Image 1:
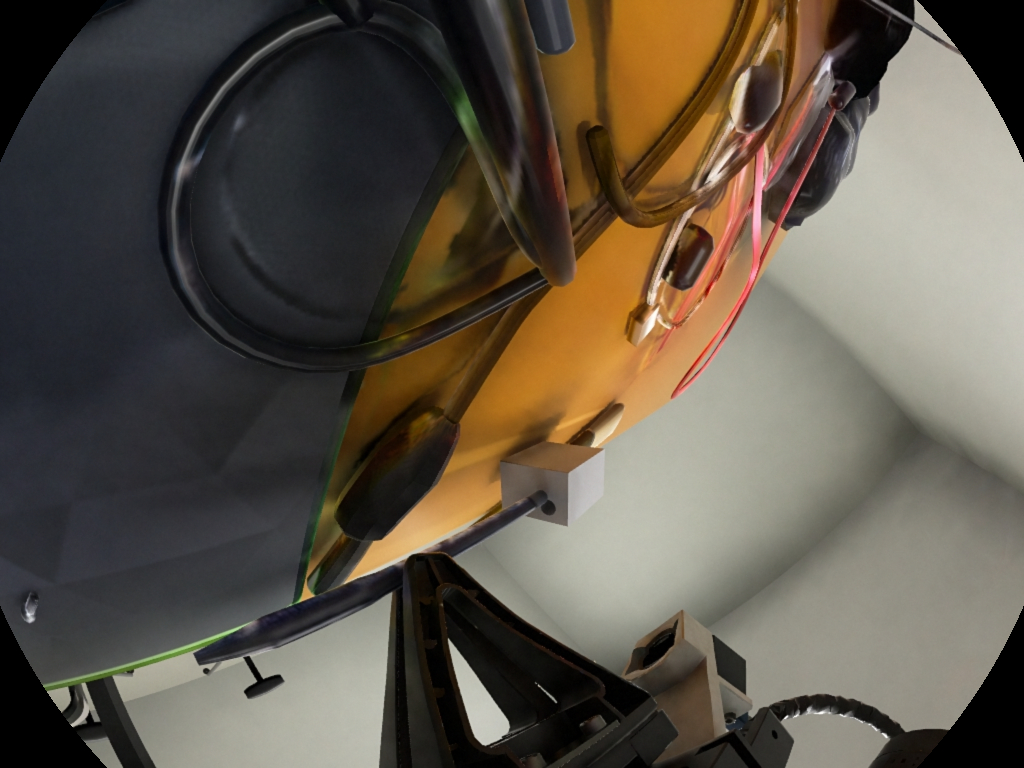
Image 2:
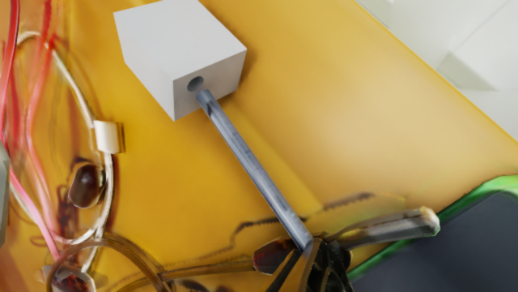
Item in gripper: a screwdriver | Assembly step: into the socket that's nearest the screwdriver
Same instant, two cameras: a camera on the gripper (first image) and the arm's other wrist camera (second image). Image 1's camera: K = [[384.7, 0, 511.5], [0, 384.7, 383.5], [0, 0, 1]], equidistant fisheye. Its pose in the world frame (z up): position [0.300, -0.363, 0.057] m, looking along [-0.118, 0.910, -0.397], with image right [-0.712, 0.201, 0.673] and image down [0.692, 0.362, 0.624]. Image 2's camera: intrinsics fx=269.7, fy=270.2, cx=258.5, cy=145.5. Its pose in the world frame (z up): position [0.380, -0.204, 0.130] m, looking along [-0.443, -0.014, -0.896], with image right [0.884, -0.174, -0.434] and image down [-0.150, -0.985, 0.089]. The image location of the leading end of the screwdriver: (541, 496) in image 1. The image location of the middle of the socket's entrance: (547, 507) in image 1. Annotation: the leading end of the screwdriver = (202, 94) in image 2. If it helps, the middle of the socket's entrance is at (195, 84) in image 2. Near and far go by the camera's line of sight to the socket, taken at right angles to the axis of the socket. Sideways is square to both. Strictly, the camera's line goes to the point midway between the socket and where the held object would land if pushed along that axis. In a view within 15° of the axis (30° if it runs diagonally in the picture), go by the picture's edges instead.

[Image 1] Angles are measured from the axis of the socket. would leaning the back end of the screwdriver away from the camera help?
yes
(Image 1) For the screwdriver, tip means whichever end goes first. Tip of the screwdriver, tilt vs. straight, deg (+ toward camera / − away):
-7°
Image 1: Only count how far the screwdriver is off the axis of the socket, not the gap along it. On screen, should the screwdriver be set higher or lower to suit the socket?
lower
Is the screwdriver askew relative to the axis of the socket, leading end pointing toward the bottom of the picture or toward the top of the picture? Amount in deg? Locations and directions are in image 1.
1 degree down
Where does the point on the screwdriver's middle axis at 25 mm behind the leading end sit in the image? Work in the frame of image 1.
(514, 512)
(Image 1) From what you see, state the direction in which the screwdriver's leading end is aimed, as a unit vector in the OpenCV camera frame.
[0.51, -0.02, 0.86]
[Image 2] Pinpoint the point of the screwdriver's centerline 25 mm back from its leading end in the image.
(232, 137)
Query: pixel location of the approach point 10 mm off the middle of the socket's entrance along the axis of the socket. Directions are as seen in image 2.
(209, 99)
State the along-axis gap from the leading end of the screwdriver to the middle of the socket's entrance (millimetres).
2
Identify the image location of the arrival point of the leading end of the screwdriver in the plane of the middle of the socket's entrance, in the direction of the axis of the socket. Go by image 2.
(199, 91)
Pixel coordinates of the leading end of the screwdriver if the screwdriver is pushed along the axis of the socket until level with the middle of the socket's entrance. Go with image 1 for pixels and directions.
(543, 495)
